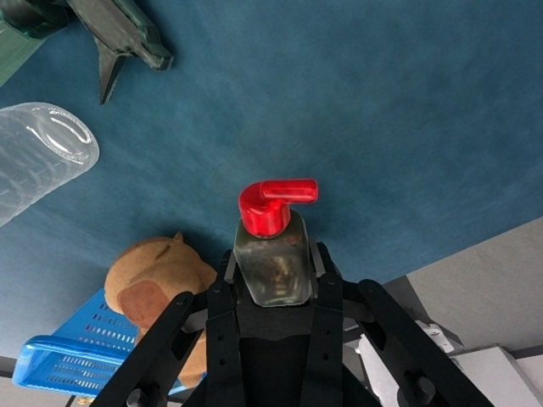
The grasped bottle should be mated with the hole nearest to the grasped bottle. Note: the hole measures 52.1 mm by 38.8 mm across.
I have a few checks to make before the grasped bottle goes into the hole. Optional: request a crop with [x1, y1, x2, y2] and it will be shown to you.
[160, 150, 390, 380]
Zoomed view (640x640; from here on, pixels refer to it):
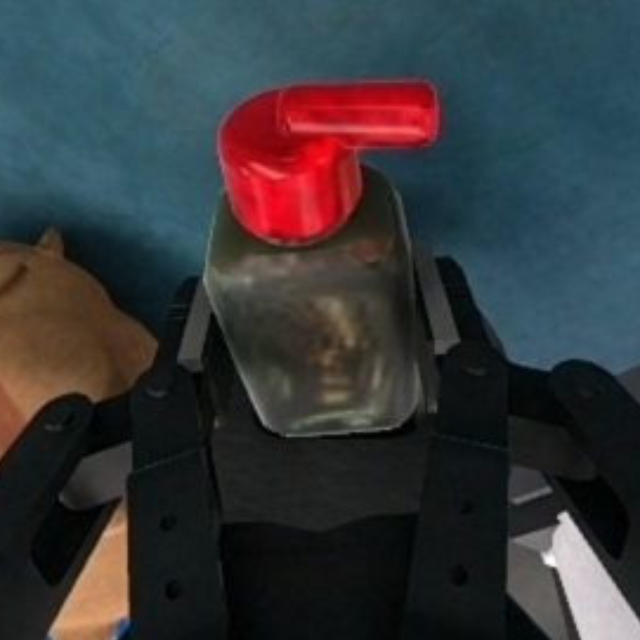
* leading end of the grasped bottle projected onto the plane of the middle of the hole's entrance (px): [337, 386]

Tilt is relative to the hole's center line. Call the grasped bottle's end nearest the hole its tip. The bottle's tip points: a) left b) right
b

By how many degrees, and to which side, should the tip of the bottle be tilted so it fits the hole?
5° to the left
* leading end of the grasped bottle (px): [337, 380]

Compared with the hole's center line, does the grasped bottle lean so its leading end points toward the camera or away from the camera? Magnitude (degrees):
away, 1 deg

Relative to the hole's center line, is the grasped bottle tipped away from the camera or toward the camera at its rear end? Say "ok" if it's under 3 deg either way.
ok
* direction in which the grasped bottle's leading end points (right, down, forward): [0.14, 0.77, 0.63]
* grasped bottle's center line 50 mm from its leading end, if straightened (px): [331, 272]

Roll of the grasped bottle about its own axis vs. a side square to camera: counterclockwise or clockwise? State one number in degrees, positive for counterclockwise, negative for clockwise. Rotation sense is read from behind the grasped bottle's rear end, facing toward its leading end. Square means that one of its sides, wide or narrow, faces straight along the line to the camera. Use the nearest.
-9
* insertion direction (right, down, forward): [0.06, 0.79, 0.61]
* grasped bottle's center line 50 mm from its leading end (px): [315, 277]

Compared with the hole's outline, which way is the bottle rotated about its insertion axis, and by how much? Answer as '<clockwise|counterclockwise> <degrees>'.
counterclockwise 2

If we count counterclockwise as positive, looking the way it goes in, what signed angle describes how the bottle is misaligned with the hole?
2°

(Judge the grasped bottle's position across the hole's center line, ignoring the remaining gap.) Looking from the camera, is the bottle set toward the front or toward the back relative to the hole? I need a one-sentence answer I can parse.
It is set toward the front.
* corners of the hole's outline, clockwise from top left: [259, 322], [413, 320], [429, 438], [246, 438]
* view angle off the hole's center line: 30 deg
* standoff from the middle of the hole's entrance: 0.34 cm
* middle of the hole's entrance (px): [336, 374]
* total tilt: 5 deg
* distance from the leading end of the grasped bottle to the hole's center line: 0.38 cm
